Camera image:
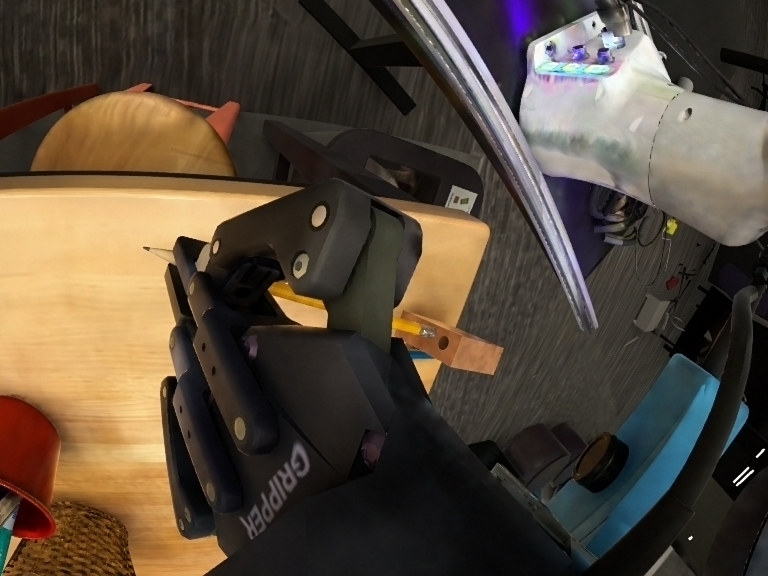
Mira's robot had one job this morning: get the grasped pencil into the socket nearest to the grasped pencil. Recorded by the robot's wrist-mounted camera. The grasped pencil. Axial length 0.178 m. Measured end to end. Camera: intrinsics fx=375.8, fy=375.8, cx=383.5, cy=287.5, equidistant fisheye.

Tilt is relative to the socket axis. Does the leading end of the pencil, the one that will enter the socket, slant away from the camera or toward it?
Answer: away
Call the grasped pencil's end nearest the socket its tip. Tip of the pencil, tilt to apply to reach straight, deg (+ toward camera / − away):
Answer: 4°
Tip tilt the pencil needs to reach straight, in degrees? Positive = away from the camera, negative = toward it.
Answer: -4°
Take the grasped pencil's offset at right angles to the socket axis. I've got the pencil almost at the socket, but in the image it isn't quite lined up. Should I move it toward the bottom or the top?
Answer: bottom
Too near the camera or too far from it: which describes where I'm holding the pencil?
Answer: Too far from it.
